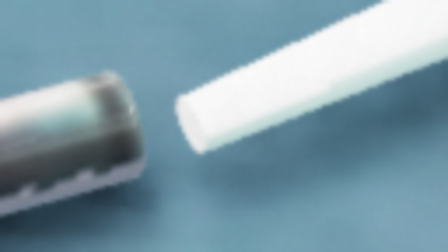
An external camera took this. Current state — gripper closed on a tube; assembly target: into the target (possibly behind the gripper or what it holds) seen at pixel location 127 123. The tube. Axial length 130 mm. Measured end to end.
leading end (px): (190, 125)
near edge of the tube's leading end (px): (200, 122)
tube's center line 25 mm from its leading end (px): (406, 32)
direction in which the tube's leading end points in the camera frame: [-0.86, 0.36, -0.36]
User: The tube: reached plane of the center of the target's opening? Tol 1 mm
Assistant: no
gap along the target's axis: 0.0055 m
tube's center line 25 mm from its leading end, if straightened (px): (419, 62)
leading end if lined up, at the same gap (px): (178, 109)
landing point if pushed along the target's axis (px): (139, 139)
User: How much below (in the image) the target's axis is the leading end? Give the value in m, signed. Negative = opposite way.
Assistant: 0.0019
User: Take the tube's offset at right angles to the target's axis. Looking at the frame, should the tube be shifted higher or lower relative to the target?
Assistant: Higher
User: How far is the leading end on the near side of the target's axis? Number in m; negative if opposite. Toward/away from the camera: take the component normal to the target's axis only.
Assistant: 0.0028
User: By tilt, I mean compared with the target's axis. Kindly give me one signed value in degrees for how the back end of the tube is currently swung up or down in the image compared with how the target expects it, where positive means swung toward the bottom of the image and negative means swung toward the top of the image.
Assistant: -7°
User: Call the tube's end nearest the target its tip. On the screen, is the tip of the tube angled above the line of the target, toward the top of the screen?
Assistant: No
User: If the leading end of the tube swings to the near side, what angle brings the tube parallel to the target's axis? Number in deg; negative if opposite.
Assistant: -2
